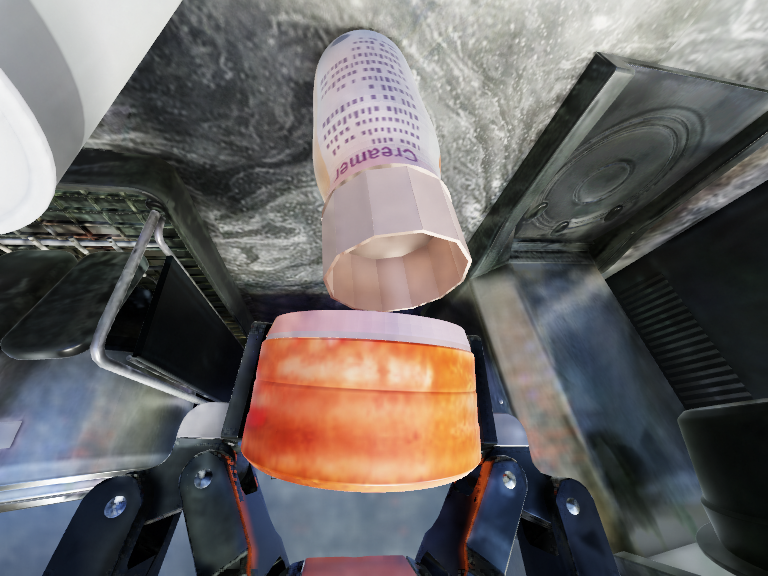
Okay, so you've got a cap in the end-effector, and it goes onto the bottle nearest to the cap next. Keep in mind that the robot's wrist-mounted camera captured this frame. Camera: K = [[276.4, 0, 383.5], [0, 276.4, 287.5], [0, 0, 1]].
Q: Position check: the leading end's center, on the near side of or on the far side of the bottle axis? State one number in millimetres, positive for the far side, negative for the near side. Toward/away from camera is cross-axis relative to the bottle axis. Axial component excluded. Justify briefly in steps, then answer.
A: Leading end at [370, 329], bottle at [397, 280]
Gap along the axis ≈ 25.8 mm
Pushed straight on, it lands at [364, 271]
Its miss has a component of 13.7 px to the near side
Scale that way ≈ 1.26 px/mm
Offset = 13.7 / 1.26 = 10.9 mm
Final answer: -10.9
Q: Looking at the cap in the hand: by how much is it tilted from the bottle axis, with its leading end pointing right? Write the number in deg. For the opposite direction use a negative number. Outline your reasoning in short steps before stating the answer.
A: Leading end at [370, 329]
30 mm back along its center line: [364, 420]
If it were straight, that would be at [380, 420]
The difference has a component of 17.6 px left
At about 3.12 px/mm, that's 17.6 / 3.12 = 5.6 mm
Its rear end leans asin(5.6 / 30) = 11° that way, so its leading end points right
Final answer: 11
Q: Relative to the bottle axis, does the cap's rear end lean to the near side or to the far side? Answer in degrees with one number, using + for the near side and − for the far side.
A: -13
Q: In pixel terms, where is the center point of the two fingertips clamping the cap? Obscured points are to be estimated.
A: [369, 320]
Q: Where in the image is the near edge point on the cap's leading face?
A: [353, 309]
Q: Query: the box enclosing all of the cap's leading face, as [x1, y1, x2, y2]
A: [274, 309, 465, 340]
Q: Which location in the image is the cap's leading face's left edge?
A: [280, 325]
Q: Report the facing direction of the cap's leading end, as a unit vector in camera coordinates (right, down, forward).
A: [0.05, -0.96, 0.29]
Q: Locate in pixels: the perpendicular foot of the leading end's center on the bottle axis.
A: [407, 334]
